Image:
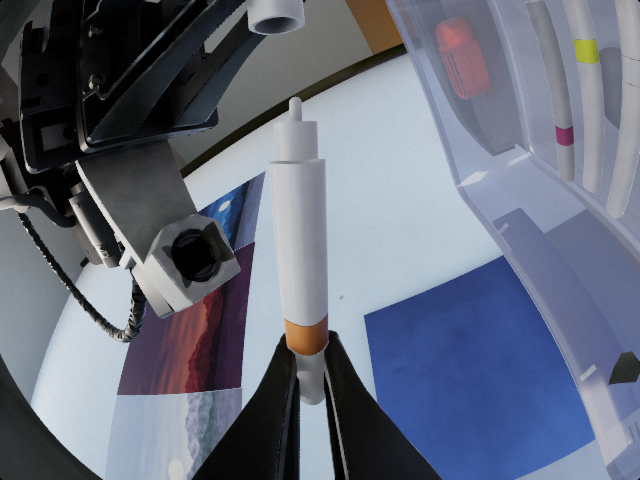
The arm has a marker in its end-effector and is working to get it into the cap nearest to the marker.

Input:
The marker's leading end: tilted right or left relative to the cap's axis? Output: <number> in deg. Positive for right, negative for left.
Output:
3.8
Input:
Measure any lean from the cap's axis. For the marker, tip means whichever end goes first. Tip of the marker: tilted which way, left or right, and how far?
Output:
3.8° to the right
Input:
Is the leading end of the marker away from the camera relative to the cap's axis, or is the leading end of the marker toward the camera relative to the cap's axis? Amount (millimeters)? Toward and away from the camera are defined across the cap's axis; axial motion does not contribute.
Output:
toward, 2 mm
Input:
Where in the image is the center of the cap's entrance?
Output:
x=276, y=25
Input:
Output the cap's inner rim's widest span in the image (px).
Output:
45 px
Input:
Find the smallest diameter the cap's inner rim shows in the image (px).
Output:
16 px
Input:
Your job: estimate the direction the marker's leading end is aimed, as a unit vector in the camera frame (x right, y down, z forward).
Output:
[-0.03, -0.92, -0.38]
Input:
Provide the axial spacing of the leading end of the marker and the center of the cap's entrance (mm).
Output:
20 mm
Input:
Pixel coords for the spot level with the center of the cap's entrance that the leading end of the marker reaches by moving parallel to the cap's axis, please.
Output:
x=287, y=21
